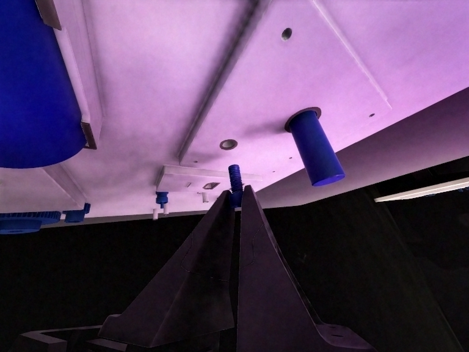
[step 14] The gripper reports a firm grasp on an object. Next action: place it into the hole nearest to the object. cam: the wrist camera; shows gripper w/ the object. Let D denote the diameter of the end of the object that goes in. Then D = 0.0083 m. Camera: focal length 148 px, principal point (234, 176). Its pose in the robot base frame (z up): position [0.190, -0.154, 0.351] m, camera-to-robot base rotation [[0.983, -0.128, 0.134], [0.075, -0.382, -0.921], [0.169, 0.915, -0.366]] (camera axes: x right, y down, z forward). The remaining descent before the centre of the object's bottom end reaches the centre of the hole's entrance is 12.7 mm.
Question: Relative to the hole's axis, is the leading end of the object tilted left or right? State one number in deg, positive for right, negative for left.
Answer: 1
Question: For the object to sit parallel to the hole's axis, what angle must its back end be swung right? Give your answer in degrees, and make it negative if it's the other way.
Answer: 1
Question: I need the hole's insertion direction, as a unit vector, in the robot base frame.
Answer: [0.00, 0.00, -1.00]
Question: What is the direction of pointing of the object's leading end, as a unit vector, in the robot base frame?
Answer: [0.01, 0.03, -1.00]
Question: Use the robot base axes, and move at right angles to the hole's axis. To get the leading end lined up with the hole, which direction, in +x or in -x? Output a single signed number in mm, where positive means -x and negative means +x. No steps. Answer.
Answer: 2.0
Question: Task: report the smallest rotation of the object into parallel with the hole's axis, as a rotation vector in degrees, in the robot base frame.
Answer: [-1, 1, 0]
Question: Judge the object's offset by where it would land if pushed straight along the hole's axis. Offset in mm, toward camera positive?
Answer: -9.4 mm
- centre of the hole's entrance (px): (228, 144)
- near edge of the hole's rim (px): (227, 141)
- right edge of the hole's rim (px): (234, 143)
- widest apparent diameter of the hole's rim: 13 px
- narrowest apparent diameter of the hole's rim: 7 px
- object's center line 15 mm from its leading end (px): (237, 186)
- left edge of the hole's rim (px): (222, 146)
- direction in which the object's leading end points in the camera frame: [-0.16, -0.93, 0.34]
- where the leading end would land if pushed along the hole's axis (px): (230, 151)
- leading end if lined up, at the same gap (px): (231, 161)
